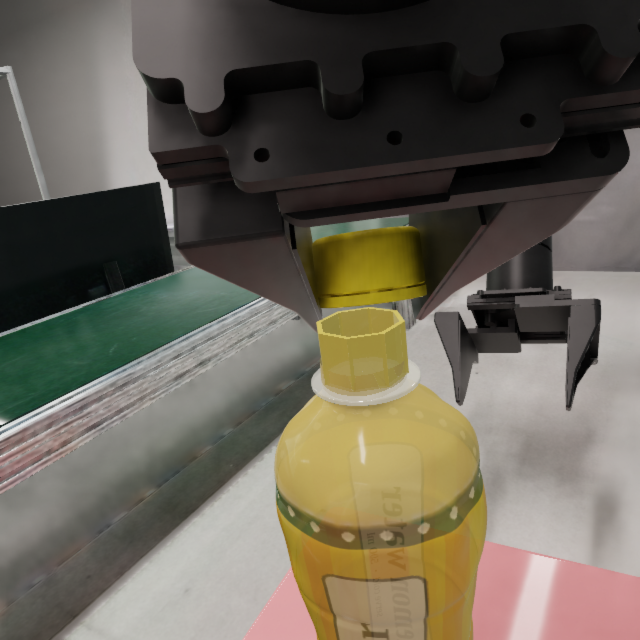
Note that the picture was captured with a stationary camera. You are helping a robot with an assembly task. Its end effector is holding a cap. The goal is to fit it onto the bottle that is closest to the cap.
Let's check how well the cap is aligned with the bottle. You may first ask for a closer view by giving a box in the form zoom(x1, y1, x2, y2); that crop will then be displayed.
zoom(260, 180, 480, 400)
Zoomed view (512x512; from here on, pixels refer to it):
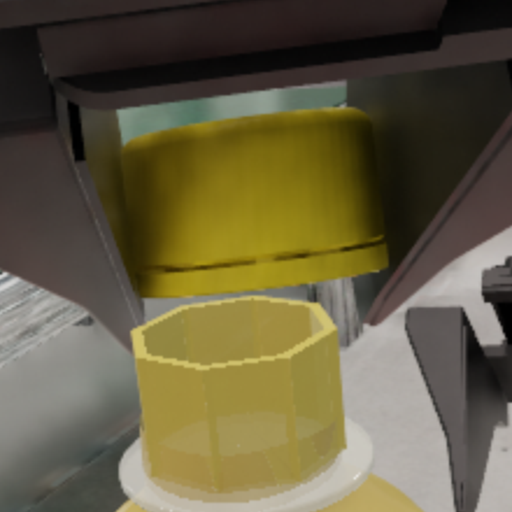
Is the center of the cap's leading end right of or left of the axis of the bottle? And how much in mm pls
right, 4.4 mm
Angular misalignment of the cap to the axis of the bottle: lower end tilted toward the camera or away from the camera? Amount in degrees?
toward, 14°
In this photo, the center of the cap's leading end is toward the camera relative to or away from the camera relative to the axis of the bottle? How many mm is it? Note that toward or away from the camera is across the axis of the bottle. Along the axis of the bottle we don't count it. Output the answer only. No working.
away, 4.5 mm
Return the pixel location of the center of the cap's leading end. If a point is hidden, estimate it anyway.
(261, 280)
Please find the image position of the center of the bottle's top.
(230, 329)
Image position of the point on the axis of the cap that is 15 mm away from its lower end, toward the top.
(247, 162)
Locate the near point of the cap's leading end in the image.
(263, 289)
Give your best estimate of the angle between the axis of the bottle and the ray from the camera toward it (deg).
71°
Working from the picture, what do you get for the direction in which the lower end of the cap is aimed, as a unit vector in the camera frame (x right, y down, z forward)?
[0.13, 0.99, 0.09]
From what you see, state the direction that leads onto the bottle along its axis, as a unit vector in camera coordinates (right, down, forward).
[0.13, 0.94, 0.32]
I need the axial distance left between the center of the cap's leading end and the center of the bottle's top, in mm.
4.5 mm
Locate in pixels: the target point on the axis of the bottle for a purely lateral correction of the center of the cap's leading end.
(227, 295)
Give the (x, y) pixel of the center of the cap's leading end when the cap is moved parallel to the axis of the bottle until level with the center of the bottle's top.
(264, 314)
